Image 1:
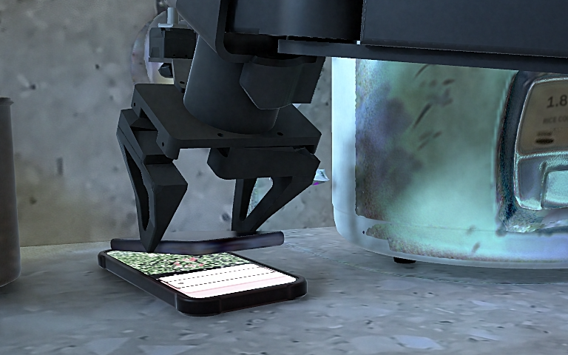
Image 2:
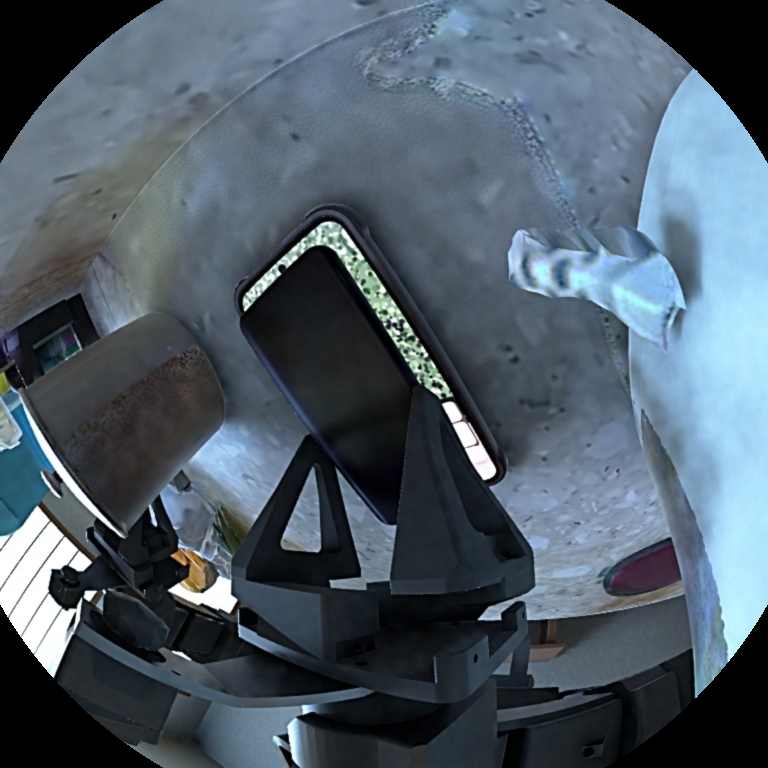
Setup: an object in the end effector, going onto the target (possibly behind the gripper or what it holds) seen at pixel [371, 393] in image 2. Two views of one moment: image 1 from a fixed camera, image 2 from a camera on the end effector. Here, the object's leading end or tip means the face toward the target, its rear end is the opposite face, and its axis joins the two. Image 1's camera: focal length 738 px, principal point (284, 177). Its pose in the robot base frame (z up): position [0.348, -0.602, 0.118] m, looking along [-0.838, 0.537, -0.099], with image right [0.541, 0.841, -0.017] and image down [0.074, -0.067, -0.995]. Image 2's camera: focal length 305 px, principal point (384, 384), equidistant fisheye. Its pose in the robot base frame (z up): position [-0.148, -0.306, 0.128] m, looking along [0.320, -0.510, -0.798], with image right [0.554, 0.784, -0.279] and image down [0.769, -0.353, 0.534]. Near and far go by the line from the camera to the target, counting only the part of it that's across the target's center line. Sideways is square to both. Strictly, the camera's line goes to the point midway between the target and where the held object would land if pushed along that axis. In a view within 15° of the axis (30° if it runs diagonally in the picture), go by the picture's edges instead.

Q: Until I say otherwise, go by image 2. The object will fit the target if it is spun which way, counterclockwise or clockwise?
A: clockwise
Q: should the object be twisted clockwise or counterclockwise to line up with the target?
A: clockwise
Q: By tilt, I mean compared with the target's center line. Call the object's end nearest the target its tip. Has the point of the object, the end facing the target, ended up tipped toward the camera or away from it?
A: Away from it
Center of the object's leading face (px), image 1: (191, 248)
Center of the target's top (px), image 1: (192, 264)
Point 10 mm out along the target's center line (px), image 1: (192, 249)
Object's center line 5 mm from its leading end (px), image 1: (190, 240)
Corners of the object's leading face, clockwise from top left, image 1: (108, 250), (187, 241), (288, 244), (196, 256)
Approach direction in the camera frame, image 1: [0.02, 0.99, 0.10]
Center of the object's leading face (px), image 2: (363, 407)
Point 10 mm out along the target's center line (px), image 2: (364, 405)
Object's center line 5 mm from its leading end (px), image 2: (359, 412)
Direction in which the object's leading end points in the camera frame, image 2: [0.34, -0.42, 0.84]
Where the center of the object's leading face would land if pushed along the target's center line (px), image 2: (370, 393)
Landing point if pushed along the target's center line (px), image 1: (191, 264)
